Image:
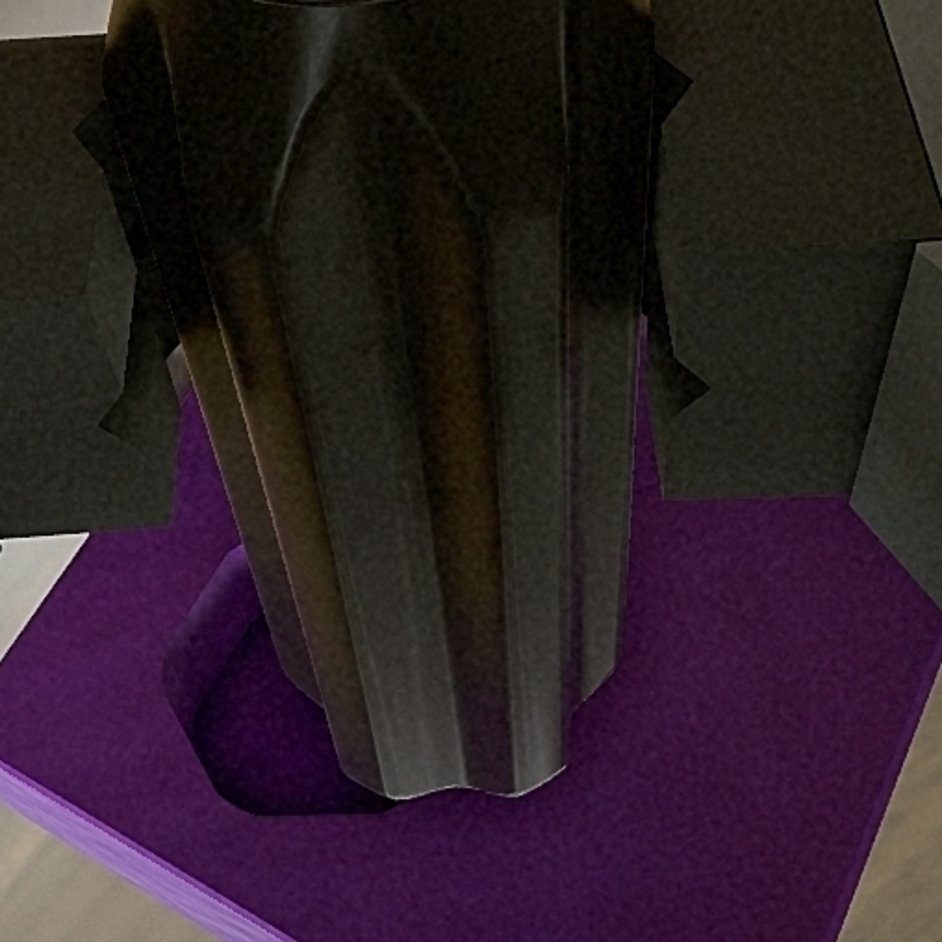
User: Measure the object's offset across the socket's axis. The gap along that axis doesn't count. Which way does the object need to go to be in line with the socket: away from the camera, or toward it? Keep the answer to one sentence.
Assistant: It needs to go away from the camera.
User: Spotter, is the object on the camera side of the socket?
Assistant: Yes
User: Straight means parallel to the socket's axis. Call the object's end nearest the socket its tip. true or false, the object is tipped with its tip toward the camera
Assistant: true
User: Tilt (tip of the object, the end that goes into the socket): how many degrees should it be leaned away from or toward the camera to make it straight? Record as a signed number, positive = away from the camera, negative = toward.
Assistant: 3°
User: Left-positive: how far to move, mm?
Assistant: 9.3 mm
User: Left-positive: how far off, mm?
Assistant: -9.3 mm
